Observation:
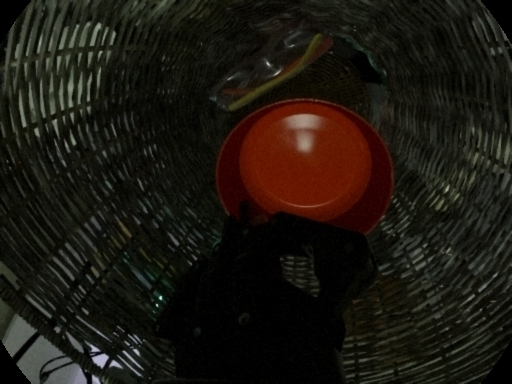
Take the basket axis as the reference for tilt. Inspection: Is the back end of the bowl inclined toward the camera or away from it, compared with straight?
The back end is inclined 3.6° toward the camera.
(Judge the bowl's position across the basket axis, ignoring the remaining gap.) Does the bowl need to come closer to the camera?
Yes.
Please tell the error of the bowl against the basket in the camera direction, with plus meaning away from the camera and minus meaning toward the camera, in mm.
+31.7 mm
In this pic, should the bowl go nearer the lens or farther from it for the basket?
Nearer
